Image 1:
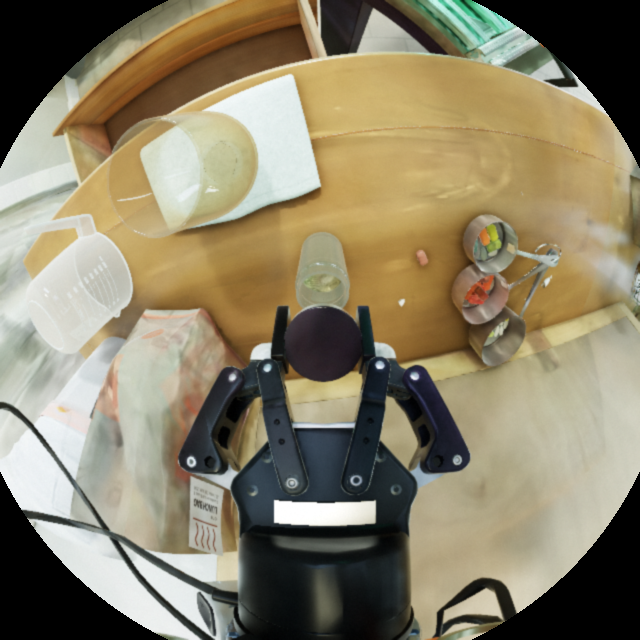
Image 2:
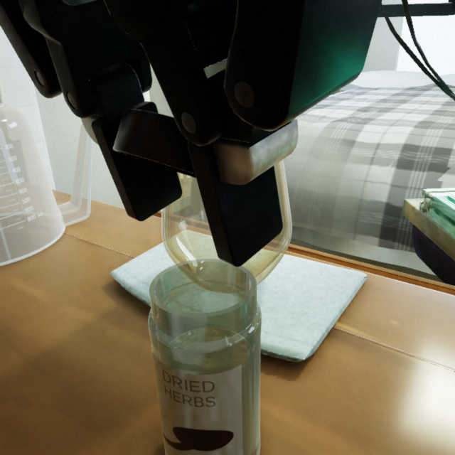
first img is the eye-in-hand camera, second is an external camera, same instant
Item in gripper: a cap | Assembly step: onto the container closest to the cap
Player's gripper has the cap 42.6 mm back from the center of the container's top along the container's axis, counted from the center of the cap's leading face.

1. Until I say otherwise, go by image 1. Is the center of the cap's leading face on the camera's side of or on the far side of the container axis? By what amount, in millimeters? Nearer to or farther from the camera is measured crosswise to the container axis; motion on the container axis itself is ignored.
far side, 5 mm
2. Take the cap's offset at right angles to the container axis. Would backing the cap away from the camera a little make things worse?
Yes
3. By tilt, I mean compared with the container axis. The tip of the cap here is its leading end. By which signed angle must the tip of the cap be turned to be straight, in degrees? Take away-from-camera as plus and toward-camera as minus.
-27°
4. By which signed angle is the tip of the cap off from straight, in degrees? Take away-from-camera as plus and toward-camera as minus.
+27°
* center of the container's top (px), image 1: [322, 294]
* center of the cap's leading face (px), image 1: [323, 340]
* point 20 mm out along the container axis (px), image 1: [322, 311]
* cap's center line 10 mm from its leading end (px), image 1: [323, 345]
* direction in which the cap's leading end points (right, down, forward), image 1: [0.02, -0.19, 0.98]
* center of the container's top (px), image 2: [203, 284]
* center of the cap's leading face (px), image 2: [184, 172]
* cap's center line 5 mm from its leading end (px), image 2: [188, 157]
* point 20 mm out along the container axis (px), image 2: [200, 234]
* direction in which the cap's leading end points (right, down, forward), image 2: [-0.30, 0.95, 0.07]
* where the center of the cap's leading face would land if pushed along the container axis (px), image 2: [192, 290]
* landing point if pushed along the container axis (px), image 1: [322, 300]
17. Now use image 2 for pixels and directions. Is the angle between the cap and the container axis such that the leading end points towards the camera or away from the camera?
towards
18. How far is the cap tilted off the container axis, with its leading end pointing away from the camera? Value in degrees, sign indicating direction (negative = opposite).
-18
